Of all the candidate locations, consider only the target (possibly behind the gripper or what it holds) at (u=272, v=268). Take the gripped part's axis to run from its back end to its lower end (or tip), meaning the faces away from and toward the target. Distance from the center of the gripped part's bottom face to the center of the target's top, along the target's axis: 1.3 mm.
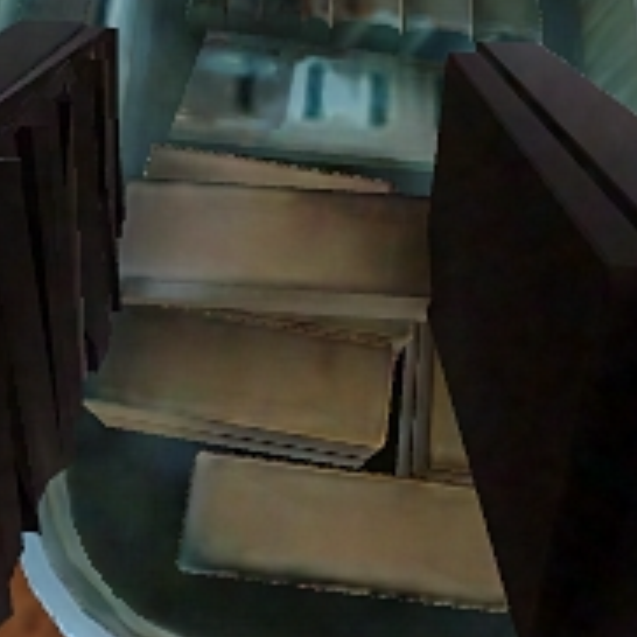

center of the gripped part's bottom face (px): [277, 261]
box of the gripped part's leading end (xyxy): [119, 204, 425, 320]
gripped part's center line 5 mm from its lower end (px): [277, 241]
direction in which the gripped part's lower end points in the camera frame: [-0.06, 0.48, 0.87]
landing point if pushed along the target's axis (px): [276, 265]

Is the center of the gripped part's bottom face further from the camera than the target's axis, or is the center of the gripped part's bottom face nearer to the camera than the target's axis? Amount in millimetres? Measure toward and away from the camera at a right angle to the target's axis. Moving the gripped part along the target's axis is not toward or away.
further, 0.4 mm

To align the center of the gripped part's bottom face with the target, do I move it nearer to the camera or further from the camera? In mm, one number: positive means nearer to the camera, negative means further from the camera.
+0.4

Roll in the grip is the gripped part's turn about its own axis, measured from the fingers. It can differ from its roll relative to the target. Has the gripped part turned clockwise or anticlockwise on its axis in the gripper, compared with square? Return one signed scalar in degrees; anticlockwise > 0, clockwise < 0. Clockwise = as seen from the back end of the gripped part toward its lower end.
-2

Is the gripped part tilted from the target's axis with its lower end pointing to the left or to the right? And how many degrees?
right, 1°

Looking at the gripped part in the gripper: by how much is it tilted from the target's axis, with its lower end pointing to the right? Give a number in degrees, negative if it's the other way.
+1

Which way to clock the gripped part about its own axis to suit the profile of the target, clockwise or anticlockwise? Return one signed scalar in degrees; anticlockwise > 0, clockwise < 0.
-6
